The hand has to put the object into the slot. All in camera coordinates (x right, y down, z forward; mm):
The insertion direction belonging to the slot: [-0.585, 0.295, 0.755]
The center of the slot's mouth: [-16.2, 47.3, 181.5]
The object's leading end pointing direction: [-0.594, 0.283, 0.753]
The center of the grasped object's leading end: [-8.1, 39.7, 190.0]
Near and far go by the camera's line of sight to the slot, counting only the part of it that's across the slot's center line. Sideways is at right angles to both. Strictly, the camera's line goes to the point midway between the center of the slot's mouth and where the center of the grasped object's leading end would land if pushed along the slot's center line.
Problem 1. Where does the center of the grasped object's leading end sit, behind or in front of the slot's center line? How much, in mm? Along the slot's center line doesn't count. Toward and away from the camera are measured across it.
12 mm behind
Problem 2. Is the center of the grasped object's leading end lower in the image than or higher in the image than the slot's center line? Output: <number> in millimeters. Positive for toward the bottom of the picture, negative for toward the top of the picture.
-7
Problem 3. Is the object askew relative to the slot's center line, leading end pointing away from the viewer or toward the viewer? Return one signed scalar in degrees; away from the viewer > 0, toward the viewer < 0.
0
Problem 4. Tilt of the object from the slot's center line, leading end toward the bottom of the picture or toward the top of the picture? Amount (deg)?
1° up
